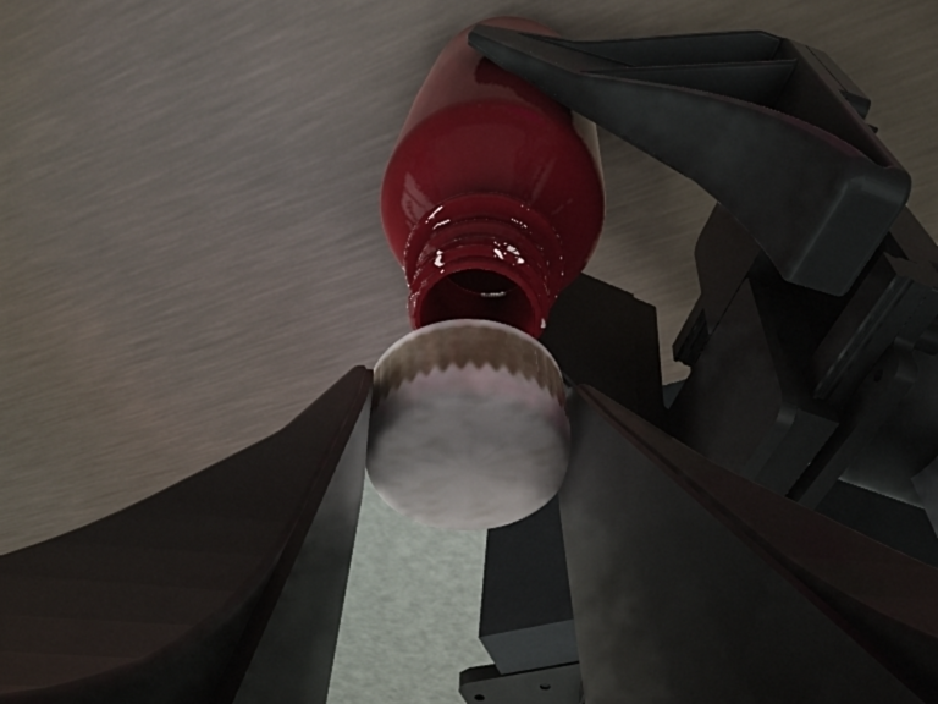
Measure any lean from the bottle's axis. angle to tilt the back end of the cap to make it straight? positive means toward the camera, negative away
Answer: +4°
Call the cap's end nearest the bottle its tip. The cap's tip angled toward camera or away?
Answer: toward
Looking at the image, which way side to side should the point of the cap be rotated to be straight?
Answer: Right
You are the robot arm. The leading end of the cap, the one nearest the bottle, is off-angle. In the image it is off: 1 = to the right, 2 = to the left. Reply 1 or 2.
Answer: 2
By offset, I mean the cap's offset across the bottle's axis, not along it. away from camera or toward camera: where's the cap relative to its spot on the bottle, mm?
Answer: toward camera, 4.1 mm
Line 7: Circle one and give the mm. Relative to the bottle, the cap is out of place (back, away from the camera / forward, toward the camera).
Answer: Forward, toward the camera, 4.1 mm
